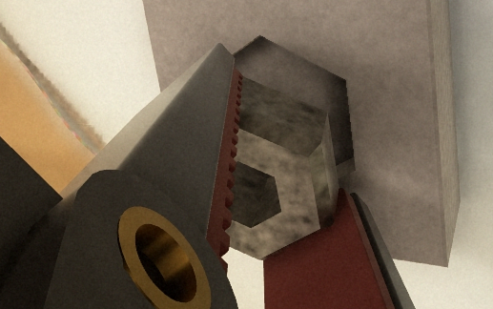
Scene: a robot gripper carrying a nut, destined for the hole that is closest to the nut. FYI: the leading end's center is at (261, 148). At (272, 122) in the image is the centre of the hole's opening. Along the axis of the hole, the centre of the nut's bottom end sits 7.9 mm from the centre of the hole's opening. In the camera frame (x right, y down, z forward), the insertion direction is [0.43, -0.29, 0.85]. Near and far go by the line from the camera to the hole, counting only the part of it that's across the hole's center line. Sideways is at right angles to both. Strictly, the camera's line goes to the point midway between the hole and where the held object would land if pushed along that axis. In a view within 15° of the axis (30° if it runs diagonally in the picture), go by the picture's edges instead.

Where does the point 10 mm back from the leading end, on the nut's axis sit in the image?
(250, 177)
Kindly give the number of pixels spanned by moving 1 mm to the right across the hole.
4.6
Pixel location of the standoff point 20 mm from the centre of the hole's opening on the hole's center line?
(230, 165)
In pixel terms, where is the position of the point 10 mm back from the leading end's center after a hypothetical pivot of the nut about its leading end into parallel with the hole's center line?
(239, 171)
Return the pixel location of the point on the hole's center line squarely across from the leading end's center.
(257, 138)
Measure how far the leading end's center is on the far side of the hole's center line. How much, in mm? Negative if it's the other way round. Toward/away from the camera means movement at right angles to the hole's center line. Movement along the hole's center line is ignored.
1
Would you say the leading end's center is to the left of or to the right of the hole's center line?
Right
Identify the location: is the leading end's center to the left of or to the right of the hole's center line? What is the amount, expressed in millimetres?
Right, 2 mm
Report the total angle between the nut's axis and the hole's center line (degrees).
13 degrees
